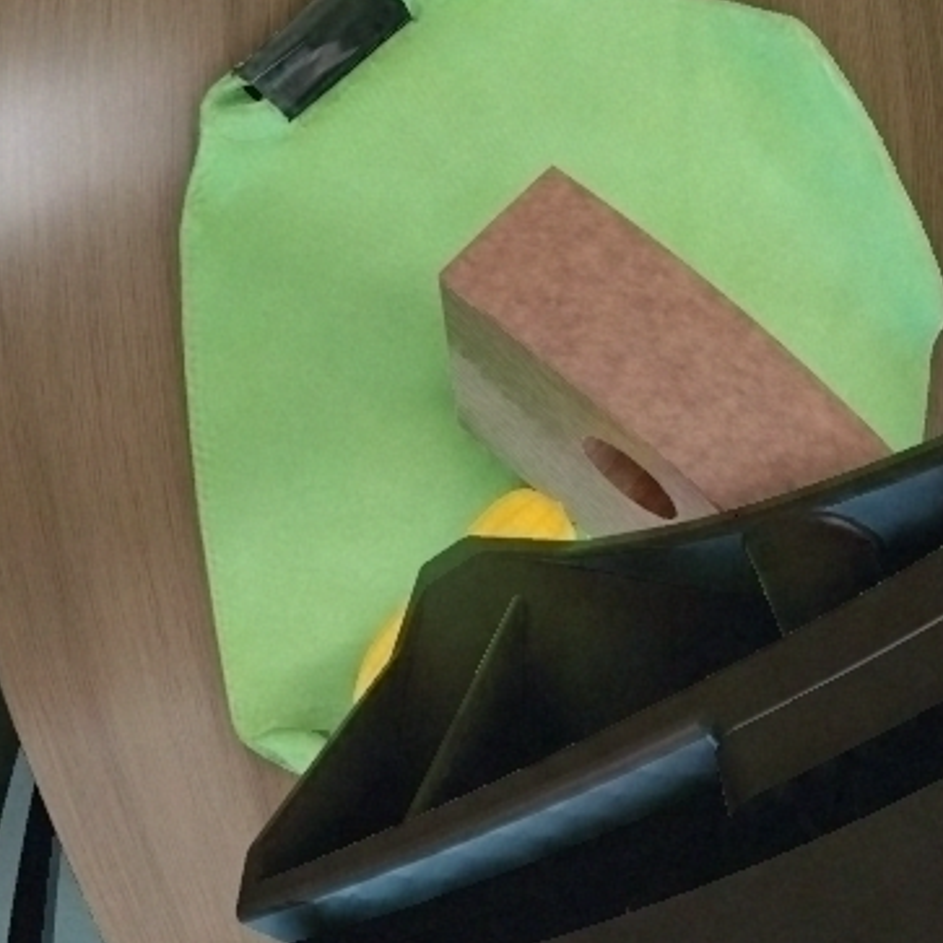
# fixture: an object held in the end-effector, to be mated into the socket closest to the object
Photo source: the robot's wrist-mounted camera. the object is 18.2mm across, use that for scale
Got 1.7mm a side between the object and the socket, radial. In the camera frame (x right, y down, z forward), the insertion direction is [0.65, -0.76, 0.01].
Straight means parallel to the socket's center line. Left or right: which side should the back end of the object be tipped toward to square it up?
Right

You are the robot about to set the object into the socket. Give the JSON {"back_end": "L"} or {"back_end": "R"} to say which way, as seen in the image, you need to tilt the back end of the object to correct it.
{"back_end": "R"}

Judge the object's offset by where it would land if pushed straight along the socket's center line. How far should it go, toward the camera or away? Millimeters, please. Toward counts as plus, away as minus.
+12 mm

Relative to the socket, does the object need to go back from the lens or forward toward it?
Forward toward the lens, 12 mm.

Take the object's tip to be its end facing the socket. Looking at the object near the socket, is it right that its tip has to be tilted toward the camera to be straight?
No

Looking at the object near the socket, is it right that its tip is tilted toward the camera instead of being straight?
Yes

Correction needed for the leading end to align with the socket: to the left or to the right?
Right

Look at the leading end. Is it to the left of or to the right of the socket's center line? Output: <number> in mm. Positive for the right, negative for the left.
-7
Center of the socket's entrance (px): (628, 478)
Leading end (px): (560, 501)
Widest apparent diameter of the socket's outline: 122 px
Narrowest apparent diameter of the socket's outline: 33 px
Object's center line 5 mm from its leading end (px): (541, 520)
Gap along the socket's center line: 9 mm
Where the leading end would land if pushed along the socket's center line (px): (590, 466)
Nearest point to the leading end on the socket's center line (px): (596, 516)
